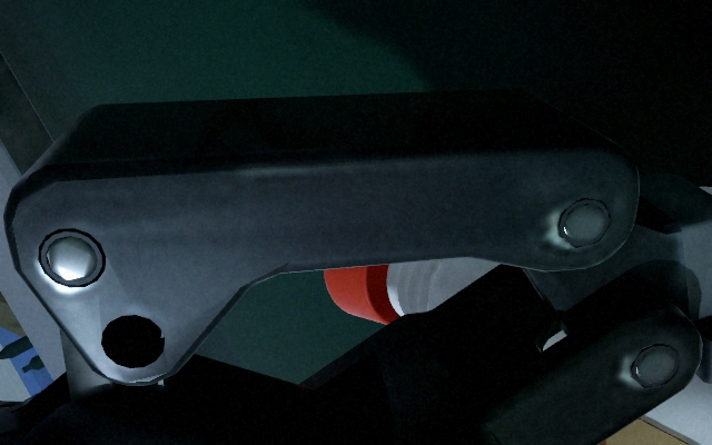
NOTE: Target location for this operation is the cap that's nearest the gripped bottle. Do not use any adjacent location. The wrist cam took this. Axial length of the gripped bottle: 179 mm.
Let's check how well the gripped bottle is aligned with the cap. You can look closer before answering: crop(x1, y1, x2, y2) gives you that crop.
crop(240, 120, 470, 350)
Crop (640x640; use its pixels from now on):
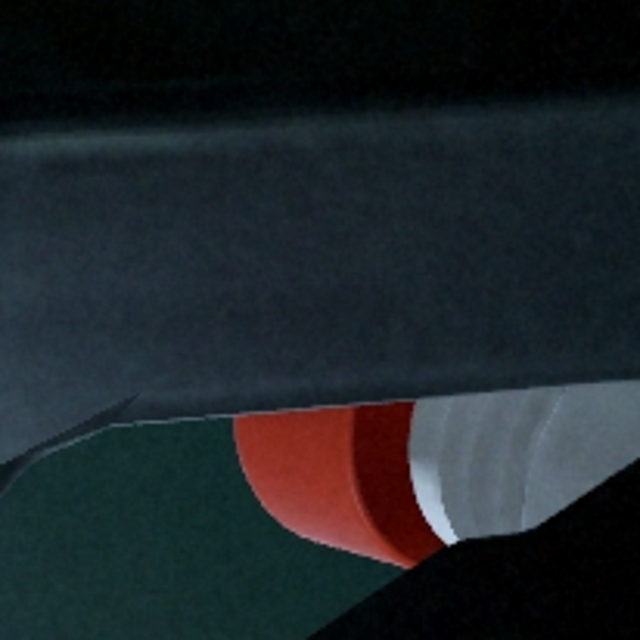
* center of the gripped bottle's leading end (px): [510, 420]
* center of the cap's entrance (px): [461, 423]
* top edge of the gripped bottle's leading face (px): [548, 288]
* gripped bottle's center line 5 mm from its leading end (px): [547, 435]
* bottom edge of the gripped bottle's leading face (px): [472, 550]
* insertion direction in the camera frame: [-0.64, -0.08, 0.76]
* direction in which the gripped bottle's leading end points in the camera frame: [-0.56, -0.21, 0.80]
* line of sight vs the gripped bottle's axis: 43°
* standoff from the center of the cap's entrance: 1.53 cm
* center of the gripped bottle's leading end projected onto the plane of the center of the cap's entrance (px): [392, 398]
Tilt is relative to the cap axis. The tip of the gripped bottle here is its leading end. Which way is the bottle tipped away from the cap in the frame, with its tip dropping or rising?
rising
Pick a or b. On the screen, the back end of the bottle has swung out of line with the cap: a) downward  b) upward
a
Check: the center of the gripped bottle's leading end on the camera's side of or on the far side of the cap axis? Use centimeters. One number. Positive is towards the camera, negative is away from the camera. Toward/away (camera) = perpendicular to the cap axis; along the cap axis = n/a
+0.93
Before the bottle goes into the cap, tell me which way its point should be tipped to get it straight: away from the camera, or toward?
Toward
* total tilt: 9°
